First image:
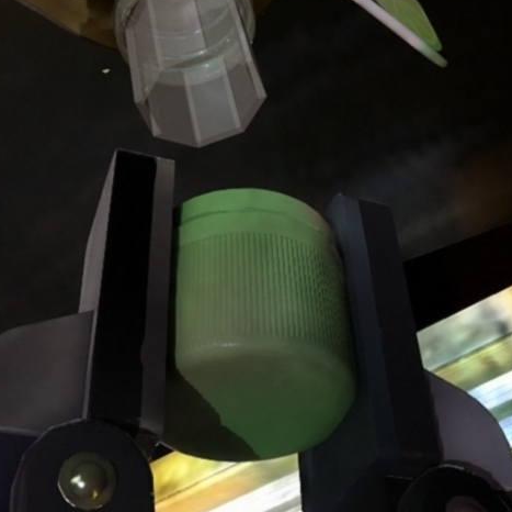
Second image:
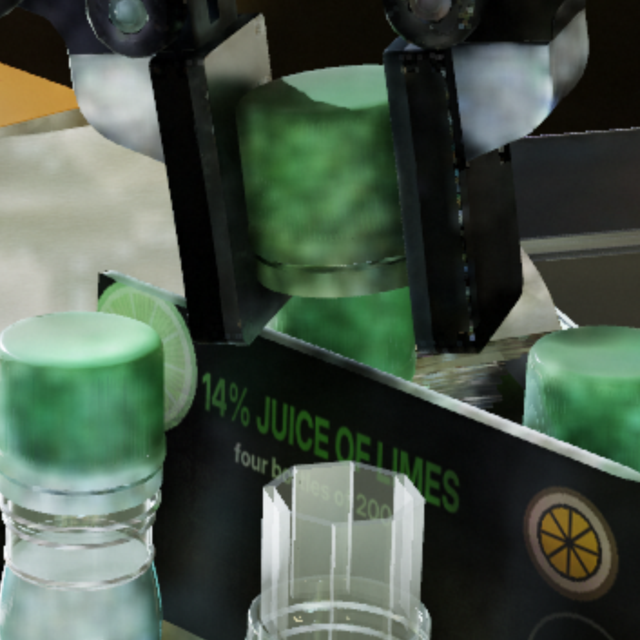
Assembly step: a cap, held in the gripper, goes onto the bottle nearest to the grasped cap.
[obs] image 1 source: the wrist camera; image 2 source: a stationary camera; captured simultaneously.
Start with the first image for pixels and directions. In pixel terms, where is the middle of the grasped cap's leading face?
(240, 254)

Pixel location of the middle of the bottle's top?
(201, 99)

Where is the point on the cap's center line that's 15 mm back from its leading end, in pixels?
(245, 352)

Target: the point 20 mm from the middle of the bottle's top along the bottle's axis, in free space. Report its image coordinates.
(222, 191)

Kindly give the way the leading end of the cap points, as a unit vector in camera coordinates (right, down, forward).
[-0.06, -0.67, 0.74]

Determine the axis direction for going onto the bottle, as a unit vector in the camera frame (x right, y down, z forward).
[-0.20, -0.68, 0.70]

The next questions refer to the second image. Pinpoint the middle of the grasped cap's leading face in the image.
(355, 265)

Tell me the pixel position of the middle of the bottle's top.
(343, 493)

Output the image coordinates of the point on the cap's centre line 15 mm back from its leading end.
(342, 149)

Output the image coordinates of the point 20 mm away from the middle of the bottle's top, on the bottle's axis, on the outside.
(348, 349)

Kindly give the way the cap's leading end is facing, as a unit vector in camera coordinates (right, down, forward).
[0.14, 0.95, 0.29]

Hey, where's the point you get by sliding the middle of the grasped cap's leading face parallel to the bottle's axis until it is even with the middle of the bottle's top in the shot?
(347, 493)

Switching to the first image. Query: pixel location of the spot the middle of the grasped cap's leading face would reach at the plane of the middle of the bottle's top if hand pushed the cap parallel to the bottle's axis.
(205, 99)

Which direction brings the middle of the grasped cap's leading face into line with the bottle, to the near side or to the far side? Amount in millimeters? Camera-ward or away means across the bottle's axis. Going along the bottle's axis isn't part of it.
near side, 0.2 mm

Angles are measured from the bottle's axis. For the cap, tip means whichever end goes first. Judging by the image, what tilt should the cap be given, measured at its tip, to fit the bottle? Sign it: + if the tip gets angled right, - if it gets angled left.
-8°

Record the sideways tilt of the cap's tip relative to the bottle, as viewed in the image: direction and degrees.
Right, 8°

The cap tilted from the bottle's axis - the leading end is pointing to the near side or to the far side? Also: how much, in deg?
far side, 3°

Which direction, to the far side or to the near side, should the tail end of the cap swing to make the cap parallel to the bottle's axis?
far side

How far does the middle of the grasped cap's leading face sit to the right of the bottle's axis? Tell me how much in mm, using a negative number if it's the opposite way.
0.5
